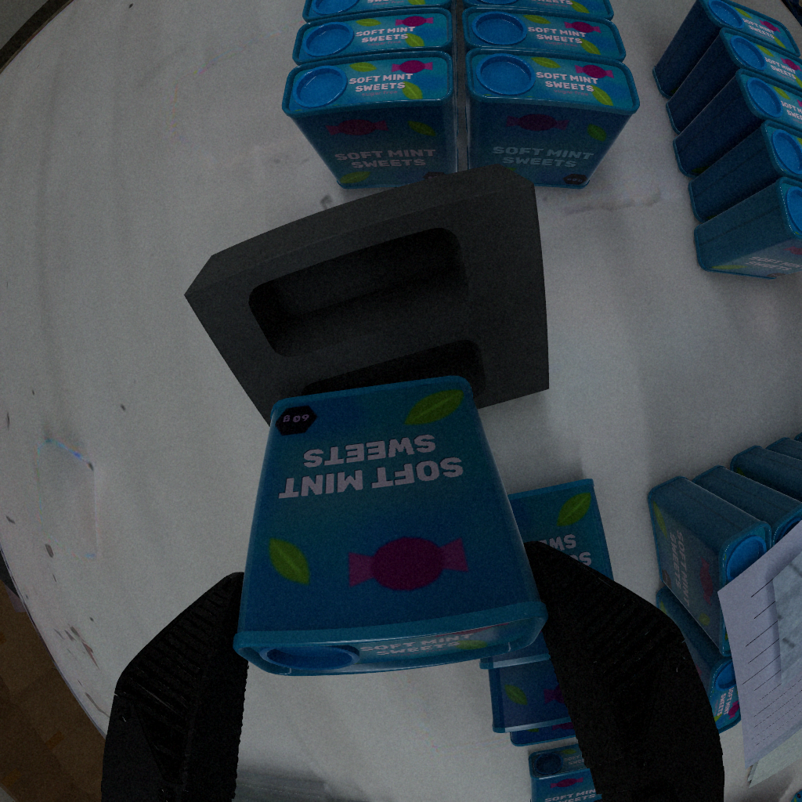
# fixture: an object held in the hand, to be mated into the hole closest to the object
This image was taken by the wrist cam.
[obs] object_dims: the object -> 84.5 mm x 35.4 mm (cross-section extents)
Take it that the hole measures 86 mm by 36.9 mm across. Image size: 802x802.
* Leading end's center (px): (373, 419)
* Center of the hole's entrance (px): (395, 391)
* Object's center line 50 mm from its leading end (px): (380, 516)
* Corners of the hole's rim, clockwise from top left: (294, 388), (477, 335), (488, 394), (325, 439)
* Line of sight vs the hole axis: 41 degrees
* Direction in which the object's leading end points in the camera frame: [-0.10, -0.63, 0.77]
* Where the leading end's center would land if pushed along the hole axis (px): (370, 388)
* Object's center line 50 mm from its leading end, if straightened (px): (383, 520)

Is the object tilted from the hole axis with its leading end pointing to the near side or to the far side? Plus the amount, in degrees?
Far side, 4 degrees

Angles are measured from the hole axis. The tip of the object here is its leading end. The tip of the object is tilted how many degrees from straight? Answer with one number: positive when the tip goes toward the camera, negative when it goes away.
-4°

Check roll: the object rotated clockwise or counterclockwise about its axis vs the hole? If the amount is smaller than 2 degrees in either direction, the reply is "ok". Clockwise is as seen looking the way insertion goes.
Clockwise

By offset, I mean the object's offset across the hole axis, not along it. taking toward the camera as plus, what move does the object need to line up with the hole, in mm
-3.9 mm

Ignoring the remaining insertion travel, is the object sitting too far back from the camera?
No.

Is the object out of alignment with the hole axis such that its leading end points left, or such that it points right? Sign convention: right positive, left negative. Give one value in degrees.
1

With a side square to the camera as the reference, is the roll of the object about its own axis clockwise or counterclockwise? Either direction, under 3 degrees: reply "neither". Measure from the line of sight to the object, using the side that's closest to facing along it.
Counterclockwise
